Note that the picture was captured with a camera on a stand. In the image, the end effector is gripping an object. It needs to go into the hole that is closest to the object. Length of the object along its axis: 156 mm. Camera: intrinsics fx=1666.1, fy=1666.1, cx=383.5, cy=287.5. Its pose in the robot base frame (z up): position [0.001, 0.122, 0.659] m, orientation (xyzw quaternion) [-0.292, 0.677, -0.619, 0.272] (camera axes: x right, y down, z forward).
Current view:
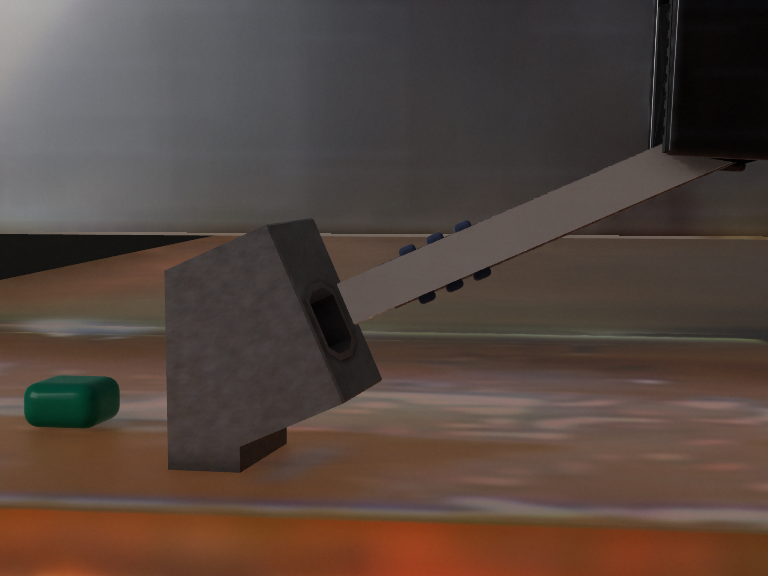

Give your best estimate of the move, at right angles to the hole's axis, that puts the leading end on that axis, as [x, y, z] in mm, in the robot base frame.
[-0.7, -0.3, -1.7]

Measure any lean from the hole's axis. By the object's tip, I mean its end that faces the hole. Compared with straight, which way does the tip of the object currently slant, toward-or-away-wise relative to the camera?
Toward the camera

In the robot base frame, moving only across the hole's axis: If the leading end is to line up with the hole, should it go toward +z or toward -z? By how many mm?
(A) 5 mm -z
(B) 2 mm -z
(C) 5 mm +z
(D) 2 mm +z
B

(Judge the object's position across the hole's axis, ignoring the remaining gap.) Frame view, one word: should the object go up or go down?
down

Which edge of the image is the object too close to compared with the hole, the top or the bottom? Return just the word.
top

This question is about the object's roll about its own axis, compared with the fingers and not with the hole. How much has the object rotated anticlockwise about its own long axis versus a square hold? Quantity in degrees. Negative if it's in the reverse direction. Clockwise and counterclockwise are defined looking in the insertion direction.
-1

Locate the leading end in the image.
(346, 304)

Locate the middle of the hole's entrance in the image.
(331, 320)

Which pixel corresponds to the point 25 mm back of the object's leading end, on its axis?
(444, 262)

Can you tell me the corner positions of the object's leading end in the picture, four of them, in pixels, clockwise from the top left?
(336, 284), (339, 286), (356, 324), (353, 324)

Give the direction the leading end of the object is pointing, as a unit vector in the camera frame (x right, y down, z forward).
[-0.92, 0.39, 0.00]

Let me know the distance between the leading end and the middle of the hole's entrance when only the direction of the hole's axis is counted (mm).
5 mm

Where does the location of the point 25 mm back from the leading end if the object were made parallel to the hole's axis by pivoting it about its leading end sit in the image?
(442, 263)

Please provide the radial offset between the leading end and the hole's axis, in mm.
2 mm
